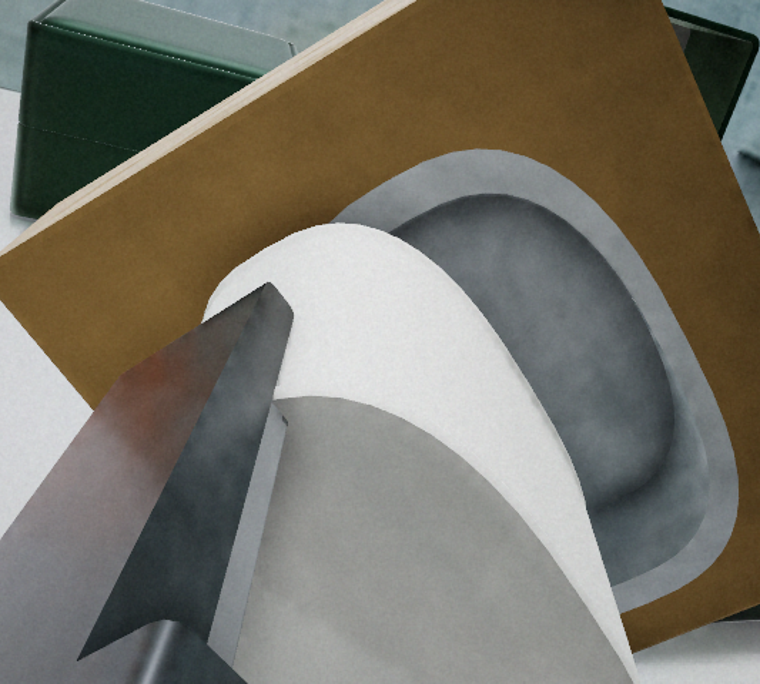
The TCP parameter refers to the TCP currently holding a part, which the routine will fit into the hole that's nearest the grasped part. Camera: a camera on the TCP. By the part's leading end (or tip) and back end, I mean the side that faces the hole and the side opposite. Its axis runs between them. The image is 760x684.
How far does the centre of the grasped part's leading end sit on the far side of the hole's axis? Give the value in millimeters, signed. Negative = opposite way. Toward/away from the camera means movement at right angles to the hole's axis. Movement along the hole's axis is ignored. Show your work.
Leading end at [405, 443], hole at [530, 418]
Gap along the axis ≈ 13.4 mm
Pushed straight in, it lands at [406, 397]
Its miss has a component of 34.5 px toward the camera
Scale that way ≈ 5.47 px/mm
Offset = 34.5 / 5.47 = 6.3 mm
Answer: -6.3
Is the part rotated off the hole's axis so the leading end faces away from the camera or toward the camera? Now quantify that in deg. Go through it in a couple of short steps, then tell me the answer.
Leading end at [405, 443]
30 mm back along its center line: [409, 590]
If it were straight, that would be at [404, 589]
The difference has a component of 1.8 px away from the camera
At about 6.91 px/mm, that's 1.8 / 6.91 = 0.3 mm
Its back end leans asin(0.3 / 30) = 1° that way, so its leading end points toward the camera
Answer: toward, 1°
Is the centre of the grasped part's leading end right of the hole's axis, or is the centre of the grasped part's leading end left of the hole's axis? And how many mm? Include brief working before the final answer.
Leading end at [405, 443], hole at [530, 418]
Gap along the axis ≈ 13.4 mm
Pushed straight in, it lands at [406, 397]
Its miss has a component of 121.2 px left
Scale that way ≈ 6.36 px/mm
Offset = 121.2 / 6.36 = 19.1 mm
Answer: left, 19.1 mm
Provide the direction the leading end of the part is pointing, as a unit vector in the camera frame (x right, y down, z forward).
[0.00, -0.45, 0.89]
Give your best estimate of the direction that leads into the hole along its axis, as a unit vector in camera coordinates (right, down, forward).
[0.01, -0.44, 0.90]
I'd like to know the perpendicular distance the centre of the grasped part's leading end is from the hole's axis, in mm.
20.1 mm
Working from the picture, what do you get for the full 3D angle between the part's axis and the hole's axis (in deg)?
1°
